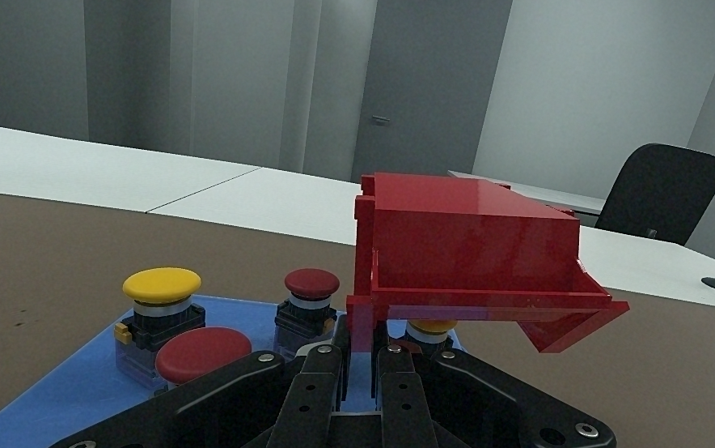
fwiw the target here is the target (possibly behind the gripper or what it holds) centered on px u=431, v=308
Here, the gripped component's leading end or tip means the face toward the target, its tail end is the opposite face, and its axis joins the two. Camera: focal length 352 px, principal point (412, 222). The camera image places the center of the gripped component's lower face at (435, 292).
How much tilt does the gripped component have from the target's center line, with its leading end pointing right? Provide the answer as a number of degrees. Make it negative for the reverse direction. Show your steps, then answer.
Leading end at (435, 292)
50 mm back along its center line: (442, 224)
If it were straight, that would be at (451, 225)
The difference has a component of 8.9 px left
At about 1.5 px/mm, that's 8.9 / 1.5 = 5.9 mm
Its tail end leans asin(5.9 / 50) = 7° that way, so its leading end points right
Answer: 7

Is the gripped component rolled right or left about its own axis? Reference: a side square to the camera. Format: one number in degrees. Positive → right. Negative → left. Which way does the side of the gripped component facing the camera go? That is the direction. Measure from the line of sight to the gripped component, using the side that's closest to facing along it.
12

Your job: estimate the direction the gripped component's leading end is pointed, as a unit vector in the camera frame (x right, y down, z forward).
[-0.08, 0.97, 0.24]

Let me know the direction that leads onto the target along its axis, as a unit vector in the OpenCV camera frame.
[-0.19, 0.95, 0.25]

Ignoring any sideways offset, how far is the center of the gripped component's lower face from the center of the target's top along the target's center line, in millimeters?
11.5 mm

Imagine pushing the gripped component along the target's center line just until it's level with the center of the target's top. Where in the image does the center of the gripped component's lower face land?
(432, 307)
